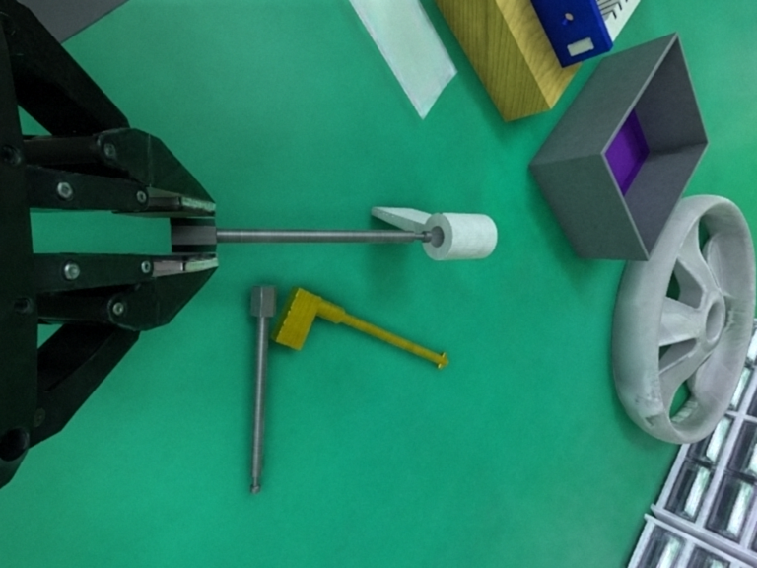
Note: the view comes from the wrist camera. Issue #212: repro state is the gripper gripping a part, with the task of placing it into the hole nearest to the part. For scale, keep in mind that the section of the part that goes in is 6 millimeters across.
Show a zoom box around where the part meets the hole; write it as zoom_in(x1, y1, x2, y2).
zoom_in(370, 180, 470, 280)
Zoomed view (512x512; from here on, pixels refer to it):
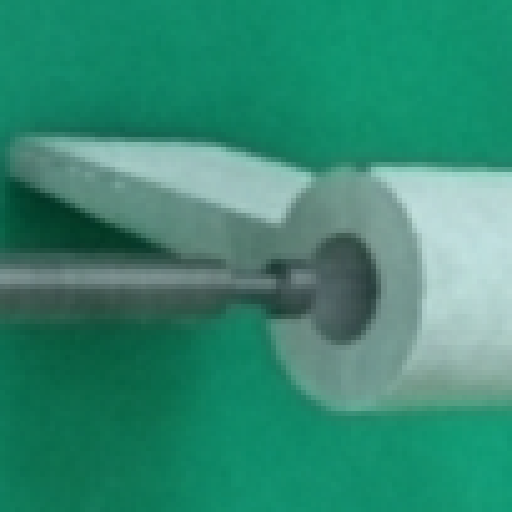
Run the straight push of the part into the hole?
Not yet. Swing the part's tail end 7 degrees towards the camera, pivoting on its leading end. Then push it straight in.
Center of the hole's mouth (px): (341, 289)
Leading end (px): (305, 289)
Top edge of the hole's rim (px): (342, 232)
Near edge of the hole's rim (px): (380, 289)
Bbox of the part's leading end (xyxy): [288, 258, 322, 319]
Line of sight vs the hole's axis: 48 degrees
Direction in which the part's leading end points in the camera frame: [0.89, -0.05, 0.45]
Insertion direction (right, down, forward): [0.83, -0.06, 0.55]
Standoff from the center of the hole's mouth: 6.3 mm
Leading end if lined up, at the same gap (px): (293, 289)
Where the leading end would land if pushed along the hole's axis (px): (353, 289)
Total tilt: 7 degrees
